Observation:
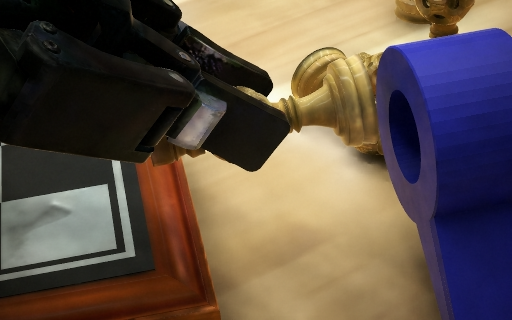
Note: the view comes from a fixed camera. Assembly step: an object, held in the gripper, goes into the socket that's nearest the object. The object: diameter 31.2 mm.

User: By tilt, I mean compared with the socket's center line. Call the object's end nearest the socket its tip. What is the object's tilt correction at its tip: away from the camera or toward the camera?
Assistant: The tip needs 3.1° away from the camera.
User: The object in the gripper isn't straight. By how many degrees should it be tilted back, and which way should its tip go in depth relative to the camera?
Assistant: 3.1°, tip away from the camera
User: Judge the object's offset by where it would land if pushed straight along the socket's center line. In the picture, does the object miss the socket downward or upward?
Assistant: It misses upward in the picture.
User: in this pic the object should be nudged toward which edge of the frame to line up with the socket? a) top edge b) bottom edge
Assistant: b
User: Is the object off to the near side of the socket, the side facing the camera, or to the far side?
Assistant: far
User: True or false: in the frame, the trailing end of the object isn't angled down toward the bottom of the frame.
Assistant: False
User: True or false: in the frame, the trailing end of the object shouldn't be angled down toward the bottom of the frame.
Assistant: True
